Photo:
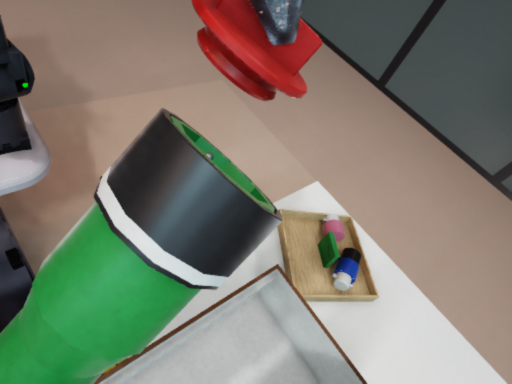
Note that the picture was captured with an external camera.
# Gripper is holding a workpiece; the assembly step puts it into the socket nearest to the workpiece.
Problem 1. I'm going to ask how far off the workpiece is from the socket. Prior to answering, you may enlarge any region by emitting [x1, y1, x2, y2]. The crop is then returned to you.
[60, 0, 360, 300]
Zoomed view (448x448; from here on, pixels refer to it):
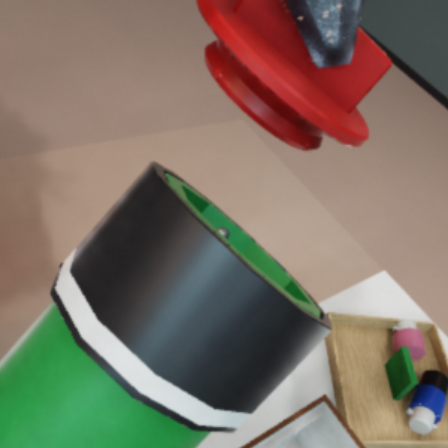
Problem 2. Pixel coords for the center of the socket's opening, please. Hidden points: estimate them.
(248, 245)
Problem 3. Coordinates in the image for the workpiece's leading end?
(262, 101)
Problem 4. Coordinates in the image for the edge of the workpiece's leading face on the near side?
(244, 114)
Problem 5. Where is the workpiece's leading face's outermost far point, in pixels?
(276, 92)
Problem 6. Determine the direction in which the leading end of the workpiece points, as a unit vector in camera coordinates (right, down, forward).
[-0.64, 0.61, 0.47]
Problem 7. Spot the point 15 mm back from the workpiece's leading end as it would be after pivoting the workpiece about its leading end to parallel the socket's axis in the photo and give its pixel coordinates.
(298, 61)
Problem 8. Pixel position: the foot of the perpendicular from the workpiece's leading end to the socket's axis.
(331, 154)
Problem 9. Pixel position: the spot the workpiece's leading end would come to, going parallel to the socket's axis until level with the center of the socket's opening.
(189, 184)
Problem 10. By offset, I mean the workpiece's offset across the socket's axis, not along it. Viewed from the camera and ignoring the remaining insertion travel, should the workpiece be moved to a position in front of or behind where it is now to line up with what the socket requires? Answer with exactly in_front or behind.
in_front
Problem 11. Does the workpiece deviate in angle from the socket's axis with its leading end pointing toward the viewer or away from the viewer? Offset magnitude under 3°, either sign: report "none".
Away
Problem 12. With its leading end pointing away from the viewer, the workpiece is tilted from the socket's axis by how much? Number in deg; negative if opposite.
+22
